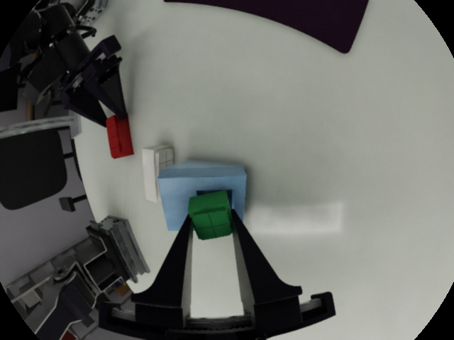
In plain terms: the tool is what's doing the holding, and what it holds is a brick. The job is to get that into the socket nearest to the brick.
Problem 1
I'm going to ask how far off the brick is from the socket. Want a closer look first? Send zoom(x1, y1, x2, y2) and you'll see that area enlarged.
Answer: zoom(170, 150, 270, 250)
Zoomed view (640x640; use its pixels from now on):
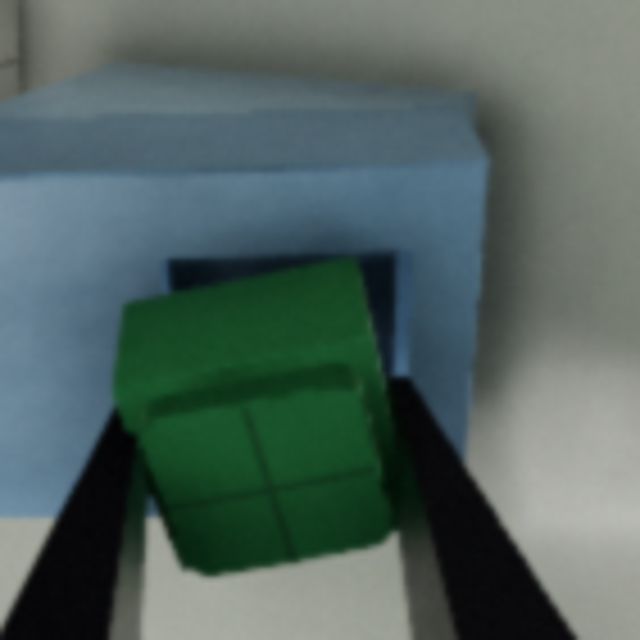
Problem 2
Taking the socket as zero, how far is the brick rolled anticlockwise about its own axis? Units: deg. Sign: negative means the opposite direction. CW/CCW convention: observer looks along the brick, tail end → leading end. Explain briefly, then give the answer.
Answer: Across its leading end, its midline runs from [154, 396] to [377, 352]
Matched to the socket, that would run from [149, 378] to [379, 370]
So it's rolled about 11° anticlockwise
Final answer: 11
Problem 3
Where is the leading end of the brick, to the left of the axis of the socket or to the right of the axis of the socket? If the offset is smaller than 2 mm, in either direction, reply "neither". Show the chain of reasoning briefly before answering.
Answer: Leading end at [264, 375], socket at [288, 360]
Gap along the axis ≈ 7.0 mm
Pushed straight in, it lands at [263, 347]
Its miss has a component of 24.6 px to the left
Scale that way ≈ 7.0 px/mm
Offset = 24.6 / 7.0 = 3.5 mm
Final answer: left
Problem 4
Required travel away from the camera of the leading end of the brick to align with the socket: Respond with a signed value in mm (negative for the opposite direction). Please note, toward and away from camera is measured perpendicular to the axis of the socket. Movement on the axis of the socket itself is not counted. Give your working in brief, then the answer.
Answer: Leading end at [264, 375], socket at [288, 360]
Gap along the axis ≈ 7.0 mm
Pushed straight in, it lands at [263, 347]
Its miss has a component of 15.1 px nearer to the camera
Scale that way ≈ 5.73 px/mm
Offset = 15.1 / 5.73 = 2.6 mm
Final answer: 2.6
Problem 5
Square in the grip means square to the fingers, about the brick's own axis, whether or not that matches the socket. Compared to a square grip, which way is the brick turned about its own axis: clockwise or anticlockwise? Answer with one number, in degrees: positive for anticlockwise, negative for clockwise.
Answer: 13
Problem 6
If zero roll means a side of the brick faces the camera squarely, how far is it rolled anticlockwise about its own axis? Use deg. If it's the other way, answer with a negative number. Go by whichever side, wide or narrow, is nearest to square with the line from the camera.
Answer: 11
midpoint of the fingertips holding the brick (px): [268, 393]
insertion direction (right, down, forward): [-0.11, -0.39, 0.91]
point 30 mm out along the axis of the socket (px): [302, 499]
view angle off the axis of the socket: 35°
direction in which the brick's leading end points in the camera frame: [-0.10, -0.39, 0.92]
